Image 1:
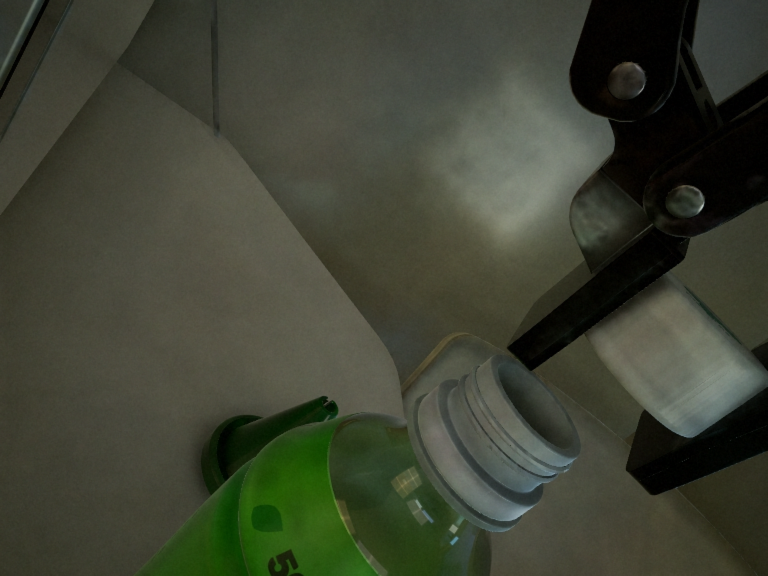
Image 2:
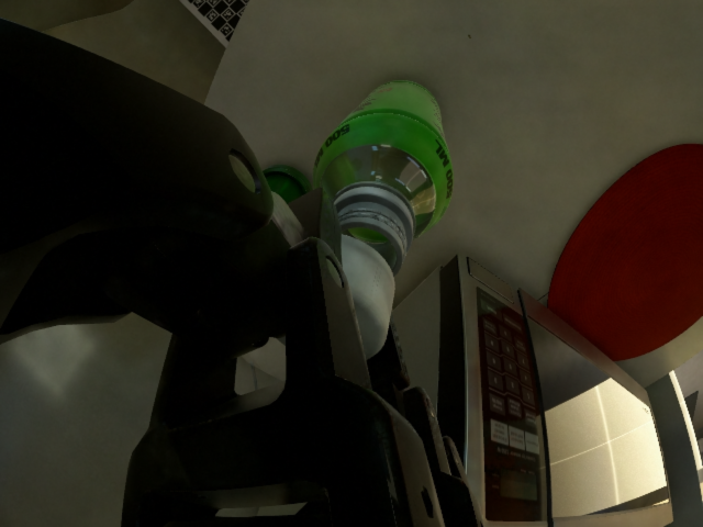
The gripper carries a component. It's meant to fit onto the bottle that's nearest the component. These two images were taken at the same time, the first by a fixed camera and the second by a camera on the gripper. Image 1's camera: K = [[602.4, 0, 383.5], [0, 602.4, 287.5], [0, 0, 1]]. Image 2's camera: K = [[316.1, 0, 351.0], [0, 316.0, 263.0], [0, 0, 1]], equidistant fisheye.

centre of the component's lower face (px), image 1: [632, 373]
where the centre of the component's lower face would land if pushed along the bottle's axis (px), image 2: [351, 239]
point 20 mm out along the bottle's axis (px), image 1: [615, 340]
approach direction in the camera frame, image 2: [0.20, -0.62, 0.76]
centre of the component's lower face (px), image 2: [337, 278]
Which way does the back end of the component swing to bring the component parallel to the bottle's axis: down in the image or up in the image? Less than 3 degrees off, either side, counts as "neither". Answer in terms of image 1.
neither
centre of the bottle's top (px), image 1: [536, 402]
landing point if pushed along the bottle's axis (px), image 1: [561, 426]
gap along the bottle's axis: 18 mm
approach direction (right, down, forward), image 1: [-0.64, 0.66, 0.39]
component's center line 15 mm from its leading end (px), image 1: [699, 321]
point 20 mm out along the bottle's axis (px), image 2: [349, 302]
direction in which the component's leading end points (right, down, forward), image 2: [0.21, -0.63, 0.75]
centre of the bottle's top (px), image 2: [362, 256]
